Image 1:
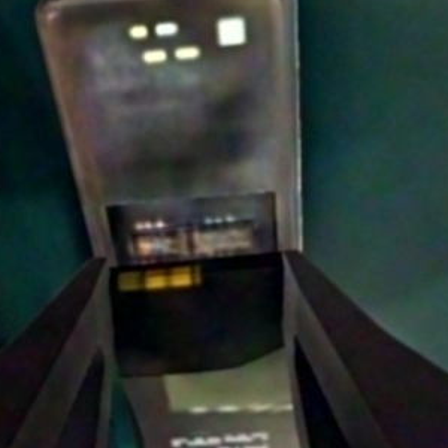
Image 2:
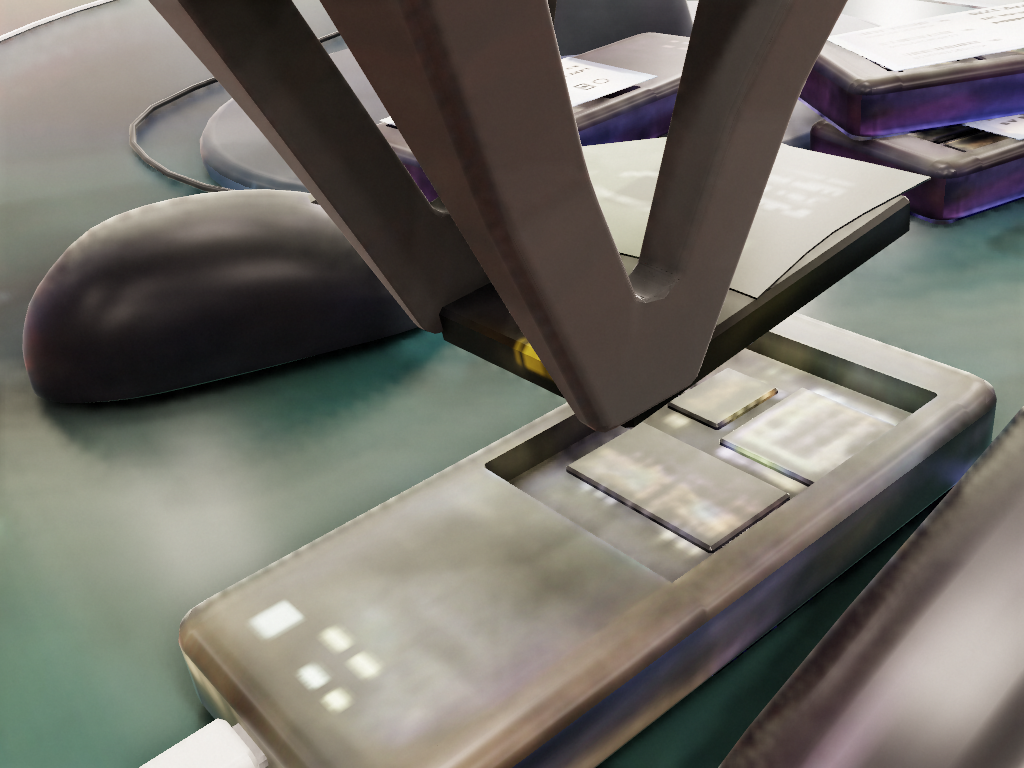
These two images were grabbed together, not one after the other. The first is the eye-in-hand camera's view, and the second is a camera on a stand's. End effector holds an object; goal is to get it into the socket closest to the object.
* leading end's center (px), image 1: [207, 363]
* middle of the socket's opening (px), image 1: [201, 291]
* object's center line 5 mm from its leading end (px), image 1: [208, 383]
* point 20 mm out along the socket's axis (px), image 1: [204, 363]
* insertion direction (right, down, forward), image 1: [0.00, -0.54, 0.84]
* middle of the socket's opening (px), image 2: [712, 429]
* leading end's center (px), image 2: [678, 287]
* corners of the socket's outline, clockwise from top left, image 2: [479, 466], [741, 320], [941, 394], [672, 584]
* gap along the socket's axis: 23.9 mm
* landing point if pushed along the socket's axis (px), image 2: [683, 441]
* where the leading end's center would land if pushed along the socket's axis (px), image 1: [204, 276]
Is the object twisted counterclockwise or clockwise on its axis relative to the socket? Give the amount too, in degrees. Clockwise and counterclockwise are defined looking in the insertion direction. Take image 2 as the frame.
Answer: counterclockwise, 1°
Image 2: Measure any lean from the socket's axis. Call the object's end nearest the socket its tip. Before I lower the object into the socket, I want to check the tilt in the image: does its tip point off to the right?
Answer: Yes
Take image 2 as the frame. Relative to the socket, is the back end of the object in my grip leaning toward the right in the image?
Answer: No
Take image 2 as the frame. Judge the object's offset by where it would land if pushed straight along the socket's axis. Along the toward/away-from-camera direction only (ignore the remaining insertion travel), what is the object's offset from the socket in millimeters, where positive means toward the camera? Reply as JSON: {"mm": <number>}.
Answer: {"mm": 2.8}
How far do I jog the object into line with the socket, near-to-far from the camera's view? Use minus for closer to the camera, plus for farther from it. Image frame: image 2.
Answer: +2.8 mm
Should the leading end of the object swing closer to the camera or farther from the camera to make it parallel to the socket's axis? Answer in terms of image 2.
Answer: closer
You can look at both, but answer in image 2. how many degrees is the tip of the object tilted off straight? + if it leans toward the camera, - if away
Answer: -4°
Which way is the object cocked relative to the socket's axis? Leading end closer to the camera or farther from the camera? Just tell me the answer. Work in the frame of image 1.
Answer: farther
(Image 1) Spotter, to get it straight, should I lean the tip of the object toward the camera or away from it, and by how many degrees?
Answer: Toward the camera, 5°
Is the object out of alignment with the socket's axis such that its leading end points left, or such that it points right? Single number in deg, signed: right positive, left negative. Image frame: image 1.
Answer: 0
